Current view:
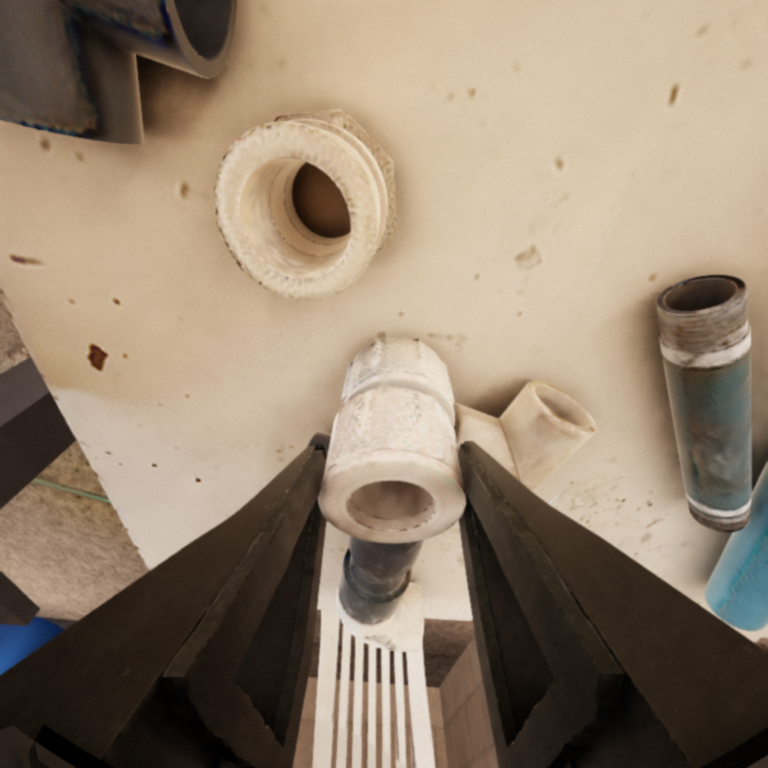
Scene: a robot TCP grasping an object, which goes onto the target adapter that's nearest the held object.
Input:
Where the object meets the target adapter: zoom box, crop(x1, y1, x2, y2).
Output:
crop(280, 330, 500, 550)
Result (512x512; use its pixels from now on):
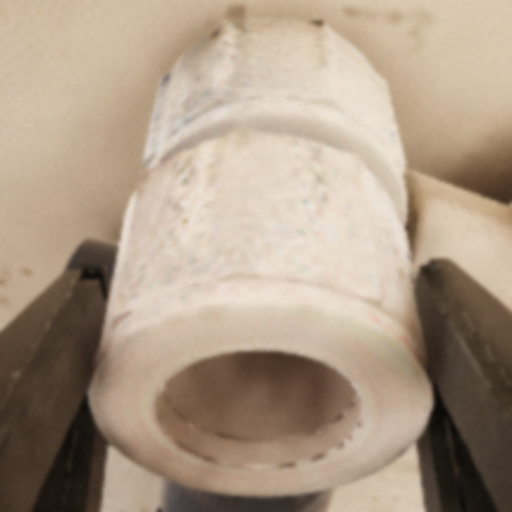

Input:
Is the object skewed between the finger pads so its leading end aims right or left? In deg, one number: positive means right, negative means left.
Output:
1

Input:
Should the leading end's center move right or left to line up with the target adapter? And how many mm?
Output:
2 mm right

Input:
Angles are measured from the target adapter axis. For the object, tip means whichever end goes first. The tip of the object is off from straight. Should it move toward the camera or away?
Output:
away

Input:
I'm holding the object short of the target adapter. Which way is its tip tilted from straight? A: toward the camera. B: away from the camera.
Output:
A
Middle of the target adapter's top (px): [272, 222]
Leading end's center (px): [260, 238]
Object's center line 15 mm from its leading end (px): [260, 327]
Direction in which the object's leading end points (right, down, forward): [0.02, -0.61, 0.79]
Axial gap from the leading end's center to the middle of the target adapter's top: 3 mm
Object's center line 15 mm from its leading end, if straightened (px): [259, 322]
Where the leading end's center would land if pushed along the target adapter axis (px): [260, 224]
